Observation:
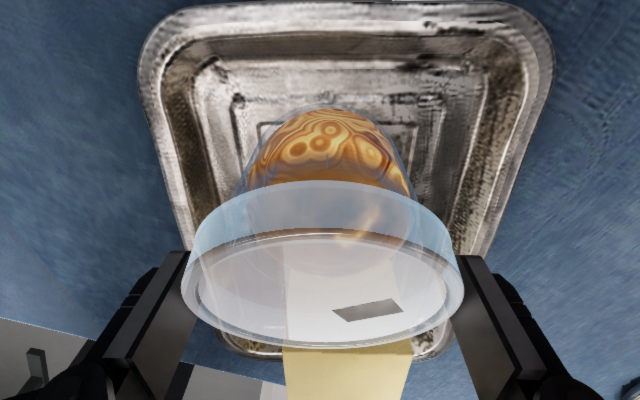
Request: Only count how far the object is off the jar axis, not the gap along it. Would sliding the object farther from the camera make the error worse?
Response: No

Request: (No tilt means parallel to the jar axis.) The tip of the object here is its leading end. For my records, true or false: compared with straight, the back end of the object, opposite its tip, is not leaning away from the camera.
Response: False

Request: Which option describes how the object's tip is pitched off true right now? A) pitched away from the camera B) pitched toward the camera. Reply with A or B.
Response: B

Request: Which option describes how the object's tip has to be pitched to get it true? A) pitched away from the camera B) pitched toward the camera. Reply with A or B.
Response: A
